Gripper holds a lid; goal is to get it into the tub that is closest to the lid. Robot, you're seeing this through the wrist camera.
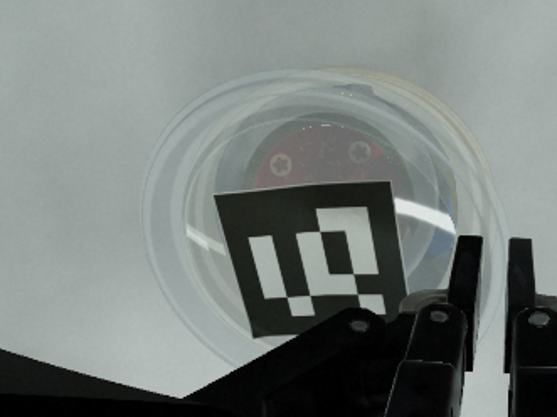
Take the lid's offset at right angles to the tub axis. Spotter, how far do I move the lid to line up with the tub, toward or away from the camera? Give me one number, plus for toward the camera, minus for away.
-4.3 mm

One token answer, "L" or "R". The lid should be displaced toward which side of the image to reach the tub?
R

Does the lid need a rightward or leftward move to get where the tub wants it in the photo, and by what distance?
Rightward, 8.1 mm

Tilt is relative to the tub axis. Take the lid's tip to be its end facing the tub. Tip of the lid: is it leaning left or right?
Right.

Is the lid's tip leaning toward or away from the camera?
It's leaning toward the camera.
